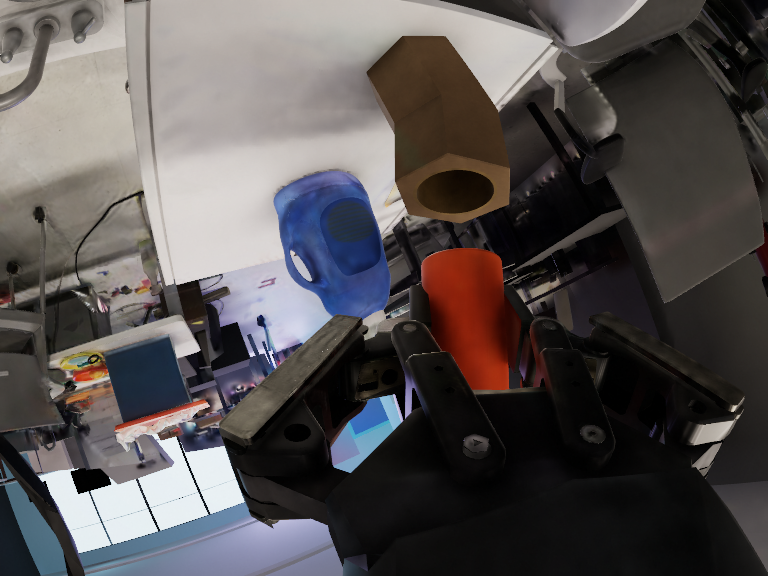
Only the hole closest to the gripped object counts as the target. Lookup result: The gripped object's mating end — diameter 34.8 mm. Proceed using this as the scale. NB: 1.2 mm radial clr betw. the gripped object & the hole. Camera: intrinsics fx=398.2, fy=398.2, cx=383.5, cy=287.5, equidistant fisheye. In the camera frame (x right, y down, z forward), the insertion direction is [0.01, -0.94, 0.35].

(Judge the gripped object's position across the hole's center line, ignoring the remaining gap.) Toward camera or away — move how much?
2 mm away from the camera.

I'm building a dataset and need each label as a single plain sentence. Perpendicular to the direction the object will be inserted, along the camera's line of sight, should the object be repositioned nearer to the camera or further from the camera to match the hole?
It should be repositioned further from the camera.

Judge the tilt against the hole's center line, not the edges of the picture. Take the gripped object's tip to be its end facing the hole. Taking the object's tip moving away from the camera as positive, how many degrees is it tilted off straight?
-4°
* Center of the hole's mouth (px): [455, 193]
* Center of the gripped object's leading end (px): [461, 261]
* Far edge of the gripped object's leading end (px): [462, 273]
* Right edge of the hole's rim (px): [494, 190]
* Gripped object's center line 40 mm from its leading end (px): [465, 354]

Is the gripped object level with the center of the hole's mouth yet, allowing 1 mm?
No
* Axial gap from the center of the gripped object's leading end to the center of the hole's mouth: 37 mm
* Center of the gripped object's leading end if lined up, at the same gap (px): [461, 263]
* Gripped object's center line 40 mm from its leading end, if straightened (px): [466, 353]
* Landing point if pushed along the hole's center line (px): [455, 190]
